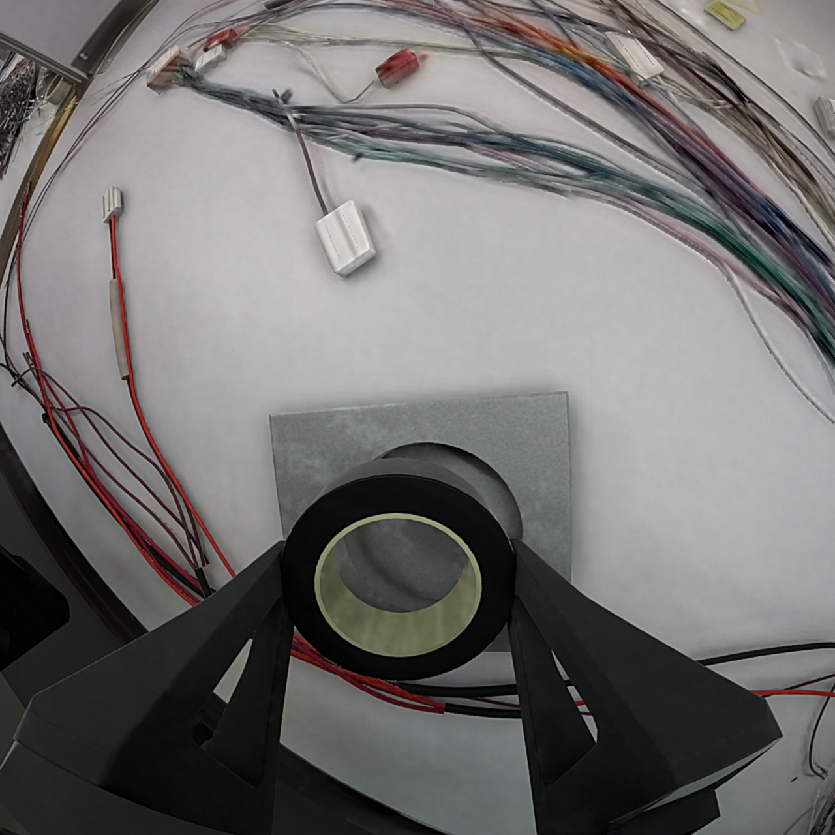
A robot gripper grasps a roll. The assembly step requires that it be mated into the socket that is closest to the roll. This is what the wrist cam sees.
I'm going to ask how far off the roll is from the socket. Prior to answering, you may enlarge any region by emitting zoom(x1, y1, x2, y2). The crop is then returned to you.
zoom(240, 330, 650, 740)
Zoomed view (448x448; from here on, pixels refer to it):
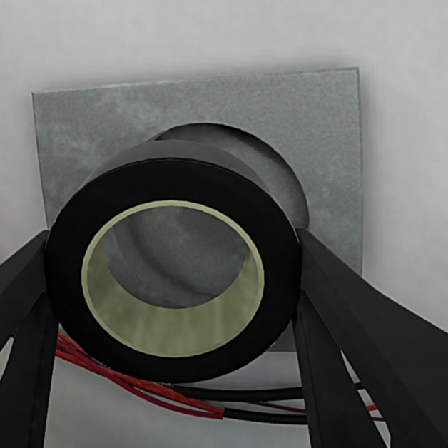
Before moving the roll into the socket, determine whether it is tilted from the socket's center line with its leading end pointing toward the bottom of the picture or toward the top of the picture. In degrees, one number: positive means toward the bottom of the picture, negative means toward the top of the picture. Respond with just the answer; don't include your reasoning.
-1
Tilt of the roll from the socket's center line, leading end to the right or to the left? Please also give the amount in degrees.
left, 15 degrees
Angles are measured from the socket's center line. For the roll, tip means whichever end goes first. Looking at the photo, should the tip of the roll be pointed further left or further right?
It should be pointed further right.
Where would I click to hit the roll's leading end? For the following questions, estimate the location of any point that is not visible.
[174, 247]
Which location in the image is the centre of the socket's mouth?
[206, 224]
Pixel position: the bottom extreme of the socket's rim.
[205, 311]
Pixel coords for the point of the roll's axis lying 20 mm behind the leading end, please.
[172, 284]
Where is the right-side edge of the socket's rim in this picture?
[309, 230]
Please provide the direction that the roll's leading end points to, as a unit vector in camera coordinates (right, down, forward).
[-0.02, -0.08, 1.00]
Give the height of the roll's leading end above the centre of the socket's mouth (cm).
2.1 cm
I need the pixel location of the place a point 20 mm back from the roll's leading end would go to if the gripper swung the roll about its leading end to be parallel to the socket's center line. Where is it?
[148, 280]
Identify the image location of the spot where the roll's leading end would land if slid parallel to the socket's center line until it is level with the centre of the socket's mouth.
[194, 222]
